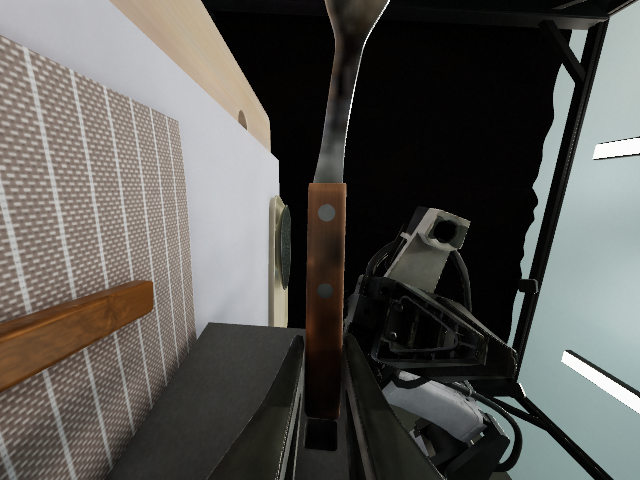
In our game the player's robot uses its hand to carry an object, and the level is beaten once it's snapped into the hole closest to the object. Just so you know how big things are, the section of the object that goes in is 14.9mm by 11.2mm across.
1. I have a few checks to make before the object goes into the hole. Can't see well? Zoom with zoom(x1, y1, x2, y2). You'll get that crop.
zoom(220, 280, 400, 460)
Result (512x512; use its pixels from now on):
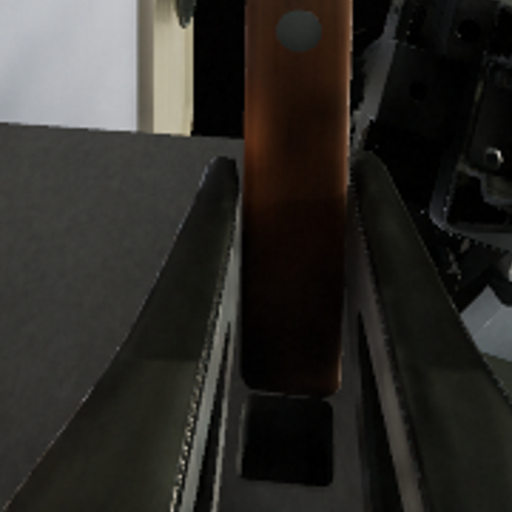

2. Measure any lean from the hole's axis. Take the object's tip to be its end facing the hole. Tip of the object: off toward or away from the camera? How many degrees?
Toward, 12°

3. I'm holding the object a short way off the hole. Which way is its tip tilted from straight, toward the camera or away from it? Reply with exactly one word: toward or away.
toward

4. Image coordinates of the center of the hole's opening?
(286, 437)

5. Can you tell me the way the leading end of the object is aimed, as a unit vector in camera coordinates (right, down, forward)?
[-0.03, 0.97, 0.25]

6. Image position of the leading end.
(291, 367)

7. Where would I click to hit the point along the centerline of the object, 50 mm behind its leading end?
(303, 74)

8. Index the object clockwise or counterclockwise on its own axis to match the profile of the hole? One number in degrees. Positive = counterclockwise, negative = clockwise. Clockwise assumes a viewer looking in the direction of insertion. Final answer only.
3

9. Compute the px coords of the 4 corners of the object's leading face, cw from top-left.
(251, 331), (337, 341), (336, 407), (241, 395)

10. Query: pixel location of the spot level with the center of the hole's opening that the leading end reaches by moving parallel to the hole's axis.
(287, 432)

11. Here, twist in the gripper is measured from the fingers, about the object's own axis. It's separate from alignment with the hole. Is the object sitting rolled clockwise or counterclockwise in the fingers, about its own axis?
Clockwise

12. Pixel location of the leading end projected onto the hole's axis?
(290, 372)

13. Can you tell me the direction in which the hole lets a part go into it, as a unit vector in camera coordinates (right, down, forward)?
[-0.03, 0.90, 0.44]

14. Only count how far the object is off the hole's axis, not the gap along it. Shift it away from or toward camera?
Toward

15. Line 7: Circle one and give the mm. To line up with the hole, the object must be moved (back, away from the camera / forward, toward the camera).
Forward, toward the camera, 1 mm
